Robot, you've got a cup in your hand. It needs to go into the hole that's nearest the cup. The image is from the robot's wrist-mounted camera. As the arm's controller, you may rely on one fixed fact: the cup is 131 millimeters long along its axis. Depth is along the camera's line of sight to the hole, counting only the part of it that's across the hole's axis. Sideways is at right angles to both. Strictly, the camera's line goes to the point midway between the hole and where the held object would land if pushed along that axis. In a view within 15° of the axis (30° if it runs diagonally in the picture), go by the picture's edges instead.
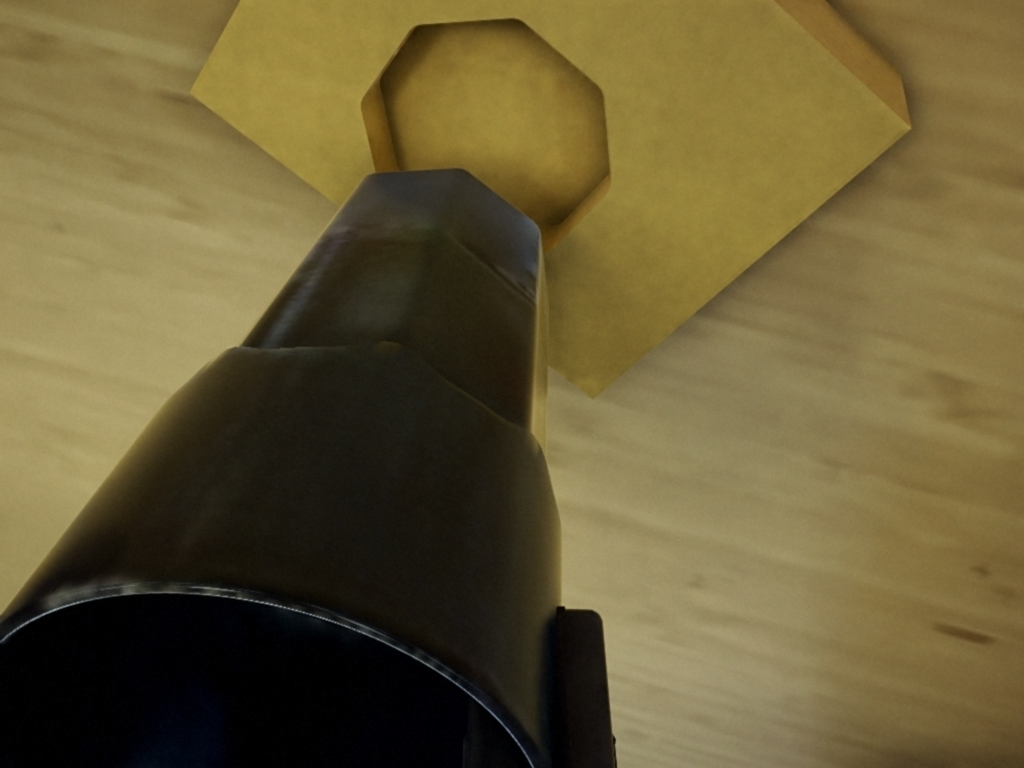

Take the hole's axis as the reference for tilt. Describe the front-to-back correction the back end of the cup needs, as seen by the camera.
Leaning away from the camera
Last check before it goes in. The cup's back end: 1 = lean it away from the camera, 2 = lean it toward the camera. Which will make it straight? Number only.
1
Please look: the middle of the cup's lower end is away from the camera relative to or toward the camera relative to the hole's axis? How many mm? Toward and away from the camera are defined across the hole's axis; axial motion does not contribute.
26.2 mm away
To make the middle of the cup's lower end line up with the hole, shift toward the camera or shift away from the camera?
toward
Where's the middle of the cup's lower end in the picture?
(435, 270)
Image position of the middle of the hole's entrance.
(485, 145)
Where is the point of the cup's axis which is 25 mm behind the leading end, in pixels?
(414, 330)
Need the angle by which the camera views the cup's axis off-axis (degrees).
32
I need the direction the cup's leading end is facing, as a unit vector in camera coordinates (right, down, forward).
[0.11, -0.60, 0.79]
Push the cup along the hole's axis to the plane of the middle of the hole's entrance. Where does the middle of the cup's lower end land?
(452, 238)
